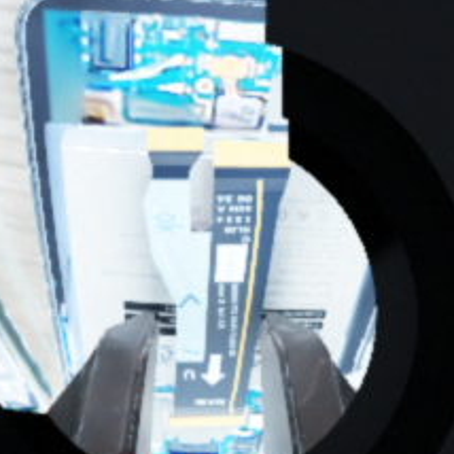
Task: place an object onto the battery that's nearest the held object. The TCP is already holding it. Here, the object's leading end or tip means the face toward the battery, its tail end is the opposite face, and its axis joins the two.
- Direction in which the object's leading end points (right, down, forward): [-0.04, -0.51, 0.86]
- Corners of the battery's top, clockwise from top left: (56, 142), (396, 160), (332, 385), (87, 375)
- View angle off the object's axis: 50°
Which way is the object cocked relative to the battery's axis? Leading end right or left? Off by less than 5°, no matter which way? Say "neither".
neither
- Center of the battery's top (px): (217, 289)
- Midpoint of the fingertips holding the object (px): (209, 322)
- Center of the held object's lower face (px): (217, 313)
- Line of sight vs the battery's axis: 48°
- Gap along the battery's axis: 2.8 mm
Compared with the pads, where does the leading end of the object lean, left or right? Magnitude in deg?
Unclear from this view: probably between 34° left and 10° right. A closer look or another angle would help.
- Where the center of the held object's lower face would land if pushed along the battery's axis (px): (217, 303)
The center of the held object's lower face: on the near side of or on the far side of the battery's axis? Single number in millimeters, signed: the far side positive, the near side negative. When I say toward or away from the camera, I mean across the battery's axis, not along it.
4.4
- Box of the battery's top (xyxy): [56, 142, 396, 385]
